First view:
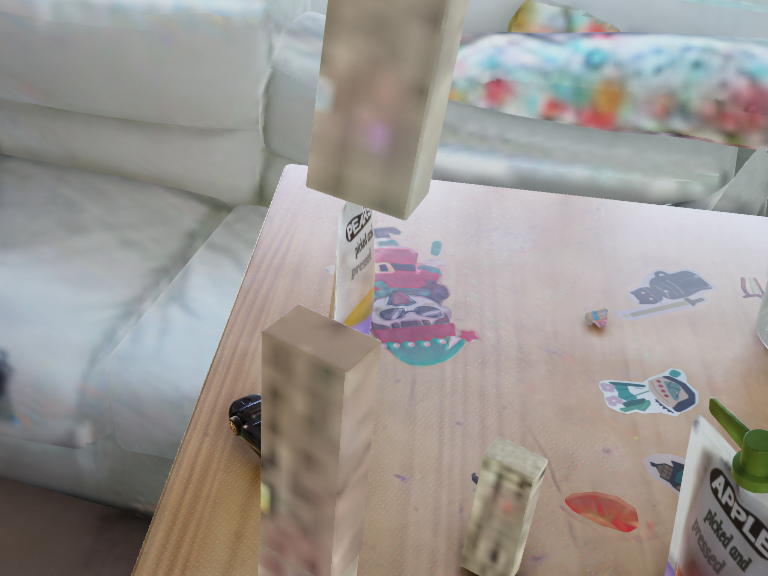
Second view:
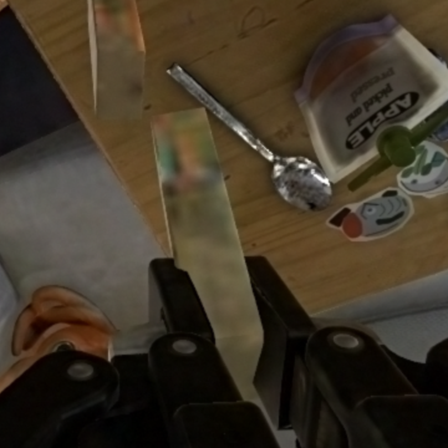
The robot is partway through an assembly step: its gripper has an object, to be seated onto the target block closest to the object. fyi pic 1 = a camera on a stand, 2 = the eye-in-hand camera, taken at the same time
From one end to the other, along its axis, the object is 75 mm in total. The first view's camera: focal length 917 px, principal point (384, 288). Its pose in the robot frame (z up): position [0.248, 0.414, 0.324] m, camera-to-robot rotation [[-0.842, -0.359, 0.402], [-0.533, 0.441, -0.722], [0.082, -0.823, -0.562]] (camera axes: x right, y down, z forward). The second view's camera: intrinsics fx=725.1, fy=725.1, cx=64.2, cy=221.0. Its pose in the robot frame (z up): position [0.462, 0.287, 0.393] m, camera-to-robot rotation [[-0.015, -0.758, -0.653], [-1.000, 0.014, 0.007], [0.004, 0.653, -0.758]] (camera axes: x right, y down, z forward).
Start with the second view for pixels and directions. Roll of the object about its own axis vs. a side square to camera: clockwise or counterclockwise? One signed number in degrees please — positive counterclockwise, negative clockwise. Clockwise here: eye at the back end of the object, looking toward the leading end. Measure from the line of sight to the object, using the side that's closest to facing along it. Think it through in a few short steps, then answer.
Across its leading end, its midline runs from (154, 150) to (207, 141)
Square to the camera, that would run from (154, 151) to (207, 139)
So it's rolled about 5° clockwise
=> -5
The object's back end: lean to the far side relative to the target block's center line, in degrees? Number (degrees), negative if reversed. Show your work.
Leading end at (180, 145)
50 mm back along its center line: (210, 279)
If it were straight, that would be at (208, 270)
The difference has a component of 10.0 px to the far side
At about 3.0 px/mm, that's 10.0 / 3.0 = 3.3 mm
Its back end leans asin(3.3 / 50) = 4° that way, so its leading end points to the near side
=> 4
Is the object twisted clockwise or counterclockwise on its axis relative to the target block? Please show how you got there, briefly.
Across its leading end, its midline runs from (154, 150) to (207, 141)
Matched to the target block, that would run from (154, 146) to (207, 145)
So it's rolled about 10° counterclockwise
=> Counterclockwise
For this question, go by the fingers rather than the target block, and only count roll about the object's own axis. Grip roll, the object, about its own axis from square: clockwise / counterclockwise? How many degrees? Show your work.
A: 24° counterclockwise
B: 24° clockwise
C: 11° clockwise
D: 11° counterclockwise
Across its leading end, its midline runs from (154, 150) to (207, 141)
Square in the fingers, that would run from (154, 146) to (207, 145)
So it's rolled about 11° counterclockwise
=> D
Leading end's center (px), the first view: (367, 191)
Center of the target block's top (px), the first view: (321, 335)
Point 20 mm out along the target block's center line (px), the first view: (325, 265)
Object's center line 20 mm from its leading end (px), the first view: (380, 111)
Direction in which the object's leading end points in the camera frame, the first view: [-0.15, 0.81, 0.57]
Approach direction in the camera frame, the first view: [-0.08, 0.82, 0.56]
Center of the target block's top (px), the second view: (120, 87)
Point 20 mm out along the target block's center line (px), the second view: (124, 121)
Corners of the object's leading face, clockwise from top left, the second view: (149, 115), (204, 105), (209, 174), (158, 182)
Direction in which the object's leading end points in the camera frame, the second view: [-0.02, -0.70, 0.71]
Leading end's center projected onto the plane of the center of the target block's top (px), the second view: (167, 86)
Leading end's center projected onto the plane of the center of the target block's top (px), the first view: (358, 306)
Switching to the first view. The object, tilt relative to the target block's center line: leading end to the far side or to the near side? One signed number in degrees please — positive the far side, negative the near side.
1
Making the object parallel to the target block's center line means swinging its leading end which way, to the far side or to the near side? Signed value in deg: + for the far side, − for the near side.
-1
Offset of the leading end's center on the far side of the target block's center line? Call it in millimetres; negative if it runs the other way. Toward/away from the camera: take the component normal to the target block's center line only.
12.7
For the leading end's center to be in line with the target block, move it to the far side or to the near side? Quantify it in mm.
12.7 mm to the near side
